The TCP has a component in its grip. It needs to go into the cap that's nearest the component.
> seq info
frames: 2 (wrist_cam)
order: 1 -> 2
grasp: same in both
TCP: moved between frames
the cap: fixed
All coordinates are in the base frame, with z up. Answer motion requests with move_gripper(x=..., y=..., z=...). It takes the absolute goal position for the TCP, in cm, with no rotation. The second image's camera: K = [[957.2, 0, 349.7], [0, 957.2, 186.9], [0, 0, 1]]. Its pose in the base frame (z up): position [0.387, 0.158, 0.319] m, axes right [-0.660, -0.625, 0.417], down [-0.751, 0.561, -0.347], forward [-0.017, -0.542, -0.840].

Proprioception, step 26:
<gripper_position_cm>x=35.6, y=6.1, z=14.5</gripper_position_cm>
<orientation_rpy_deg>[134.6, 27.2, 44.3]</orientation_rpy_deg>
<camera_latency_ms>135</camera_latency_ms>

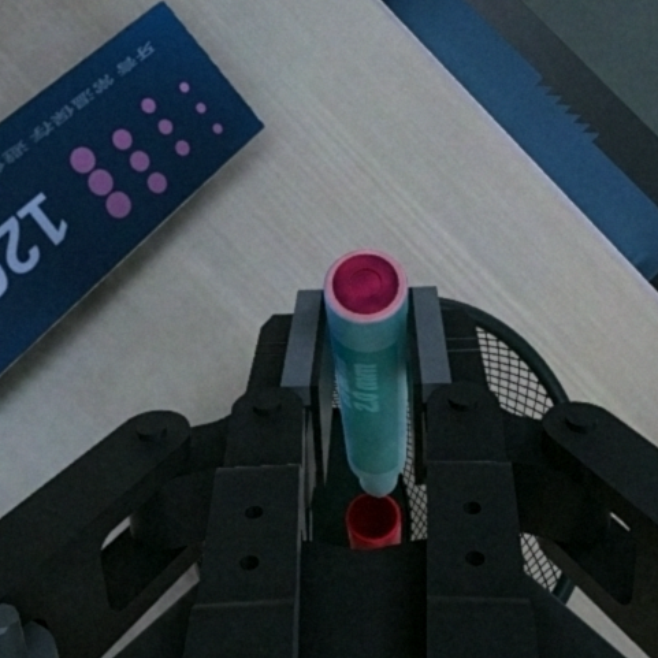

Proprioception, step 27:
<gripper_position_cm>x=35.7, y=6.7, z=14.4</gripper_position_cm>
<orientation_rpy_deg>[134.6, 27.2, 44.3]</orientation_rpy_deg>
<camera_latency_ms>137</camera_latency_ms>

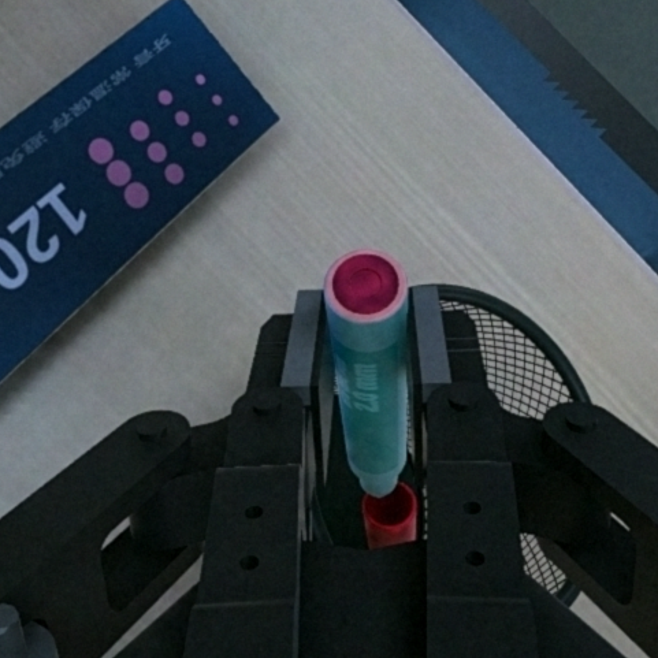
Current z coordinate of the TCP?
14.4

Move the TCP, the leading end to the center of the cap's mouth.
move_gripper(x=35.2, y=6.7, z=14.3)

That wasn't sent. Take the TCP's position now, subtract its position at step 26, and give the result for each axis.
x=0.1, y=0.6, z=-0.1
